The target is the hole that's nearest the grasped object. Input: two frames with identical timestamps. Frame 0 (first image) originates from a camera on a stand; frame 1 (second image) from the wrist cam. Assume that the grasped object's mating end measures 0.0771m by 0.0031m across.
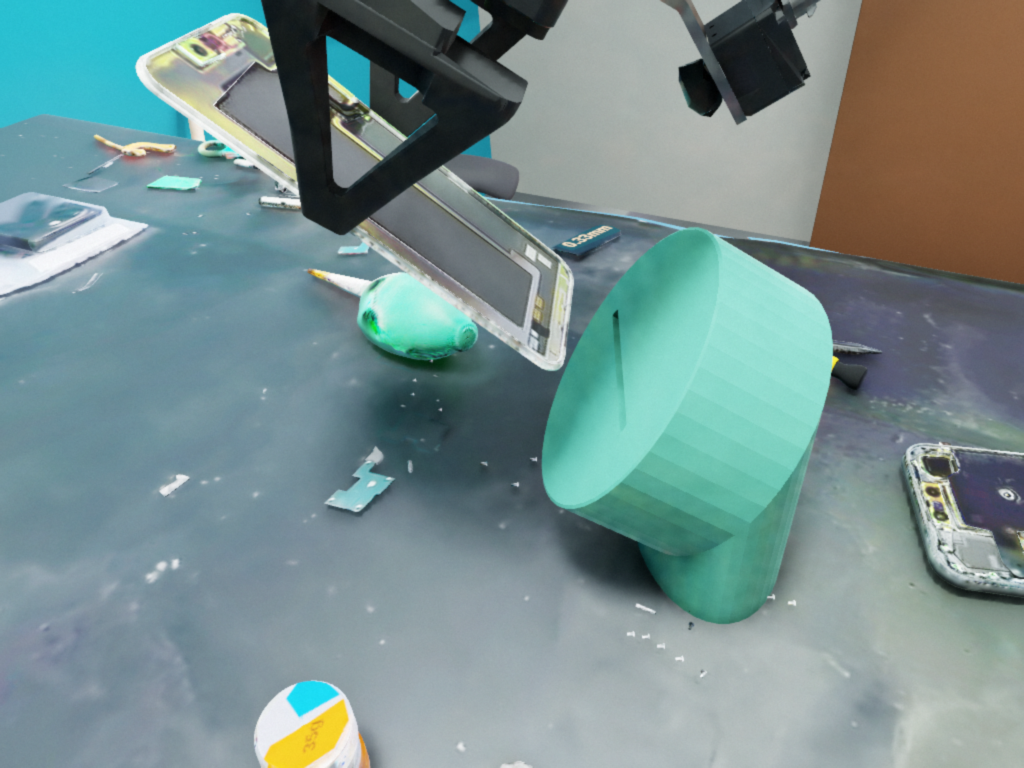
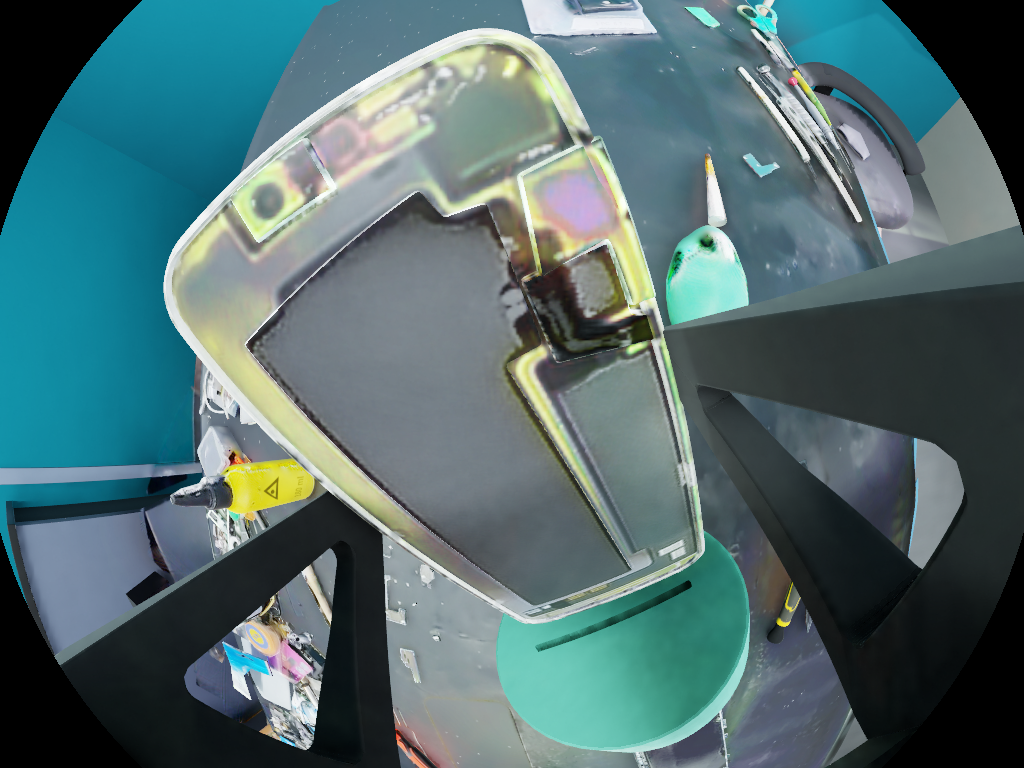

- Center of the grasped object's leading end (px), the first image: (569, 321)
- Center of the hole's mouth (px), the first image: (618, 364)
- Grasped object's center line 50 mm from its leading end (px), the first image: (469, 244)
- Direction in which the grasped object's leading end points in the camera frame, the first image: [0.78, 0.55, 0.31]
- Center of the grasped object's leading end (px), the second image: (615, 596)
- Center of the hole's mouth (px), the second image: (612, 620)
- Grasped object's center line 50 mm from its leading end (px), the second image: (578, 549)
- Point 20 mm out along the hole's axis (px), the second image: (598, 605)
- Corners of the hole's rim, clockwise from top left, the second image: (534, 645), (688, 579), (692, 586), (536, 652)
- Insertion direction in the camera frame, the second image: [0.49, 0.78, 0.39]
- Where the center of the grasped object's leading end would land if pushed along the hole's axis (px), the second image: (631, 617)
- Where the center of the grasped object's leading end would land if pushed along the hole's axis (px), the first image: (621, 348)

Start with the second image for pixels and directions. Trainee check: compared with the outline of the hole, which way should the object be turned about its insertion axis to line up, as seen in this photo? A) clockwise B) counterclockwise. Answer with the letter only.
B

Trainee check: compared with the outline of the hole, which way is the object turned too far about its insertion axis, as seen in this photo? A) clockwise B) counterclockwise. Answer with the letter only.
A

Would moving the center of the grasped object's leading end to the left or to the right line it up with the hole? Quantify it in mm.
Left, 8.9 mm

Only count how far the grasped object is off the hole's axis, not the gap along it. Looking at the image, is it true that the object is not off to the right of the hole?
No

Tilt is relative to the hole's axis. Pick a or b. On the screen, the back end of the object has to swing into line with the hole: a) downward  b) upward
b

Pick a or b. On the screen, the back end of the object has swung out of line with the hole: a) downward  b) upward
a

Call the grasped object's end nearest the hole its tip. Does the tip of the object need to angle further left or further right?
Further right

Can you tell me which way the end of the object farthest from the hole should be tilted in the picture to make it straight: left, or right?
Left

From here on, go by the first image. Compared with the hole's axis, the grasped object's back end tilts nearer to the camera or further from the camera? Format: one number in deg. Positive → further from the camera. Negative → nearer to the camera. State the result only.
-3

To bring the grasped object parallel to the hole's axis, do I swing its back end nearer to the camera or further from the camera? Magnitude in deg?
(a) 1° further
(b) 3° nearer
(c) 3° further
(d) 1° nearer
c

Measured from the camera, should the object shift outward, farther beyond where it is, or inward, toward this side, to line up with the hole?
Inward
